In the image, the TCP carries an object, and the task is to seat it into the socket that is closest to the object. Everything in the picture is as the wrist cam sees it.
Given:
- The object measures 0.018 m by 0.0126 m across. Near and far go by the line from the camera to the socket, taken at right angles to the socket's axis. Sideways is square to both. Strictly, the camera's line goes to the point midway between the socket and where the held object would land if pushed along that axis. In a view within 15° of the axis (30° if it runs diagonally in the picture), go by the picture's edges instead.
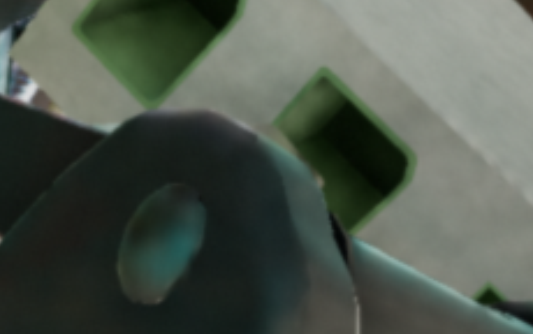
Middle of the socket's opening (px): (318, 174)
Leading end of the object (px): (261, 194)
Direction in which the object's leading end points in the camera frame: [0.56, 0.06, 0.83]
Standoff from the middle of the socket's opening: 9 mm
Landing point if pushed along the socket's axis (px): (284, 180)

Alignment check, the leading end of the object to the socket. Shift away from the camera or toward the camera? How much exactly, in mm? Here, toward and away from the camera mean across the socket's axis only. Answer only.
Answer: 5 mm toward

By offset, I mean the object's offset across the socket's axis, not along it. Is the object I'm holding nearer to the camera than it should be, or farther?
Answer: It's farther than it should be.

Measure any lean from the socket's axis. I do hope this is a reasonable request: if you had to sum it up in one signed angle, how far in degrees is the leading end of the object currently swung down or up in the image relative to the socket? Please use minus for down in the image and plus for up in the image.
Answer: -11°

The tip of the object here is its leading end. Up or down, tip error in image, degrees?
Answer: Down 11°
